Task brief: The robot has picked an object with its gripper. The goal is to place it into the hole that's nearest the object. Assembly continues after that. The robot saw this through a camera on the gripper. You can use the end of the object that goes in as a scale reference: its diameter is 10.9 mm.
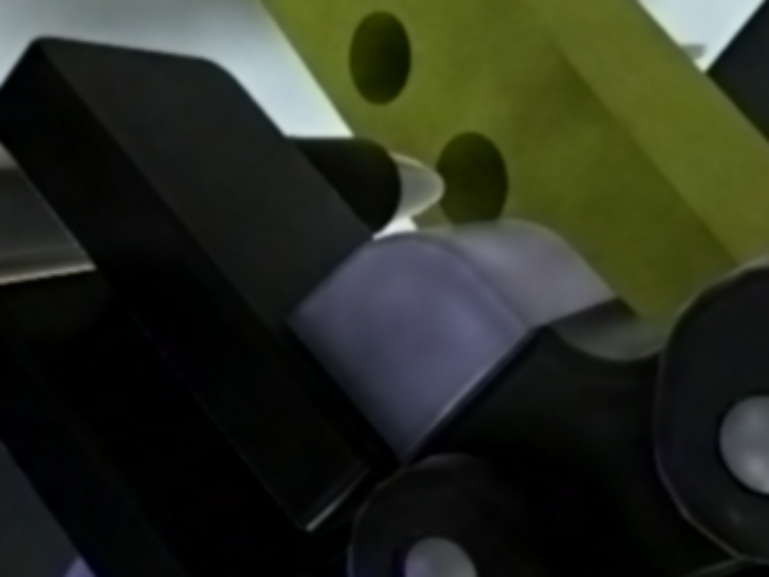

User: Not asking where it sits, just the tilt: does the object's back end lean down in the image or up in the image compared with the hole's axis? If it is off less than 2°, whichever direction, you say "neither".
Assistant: neither

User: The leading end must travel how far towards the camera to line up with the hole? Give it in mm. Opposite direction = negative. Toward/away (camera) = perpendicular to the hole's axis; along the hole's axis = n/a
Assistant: 0

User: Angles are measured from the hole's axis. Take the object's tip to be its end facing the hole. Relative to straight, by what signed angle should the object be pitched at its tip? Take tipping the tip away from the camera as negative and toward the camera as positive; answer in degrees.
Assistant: +19°

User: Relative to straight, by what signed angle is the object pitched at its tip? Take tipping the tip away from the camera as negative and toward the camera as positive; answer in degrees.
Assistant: -19°
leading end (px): [430, 186]
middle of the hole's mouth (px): [470, 182]
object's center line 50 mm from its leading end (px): [159, 201]
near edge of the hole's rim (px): [508, 179]
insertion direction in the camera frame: [0.69, -0.07, 0.72]
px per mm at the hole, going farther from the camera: 5.7
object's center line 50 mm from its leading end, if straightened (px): [36, 217]
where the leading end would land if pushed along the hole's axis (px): [470, 183]
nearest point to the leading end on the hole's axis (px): [430, 185]
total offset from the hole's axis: 0 mm
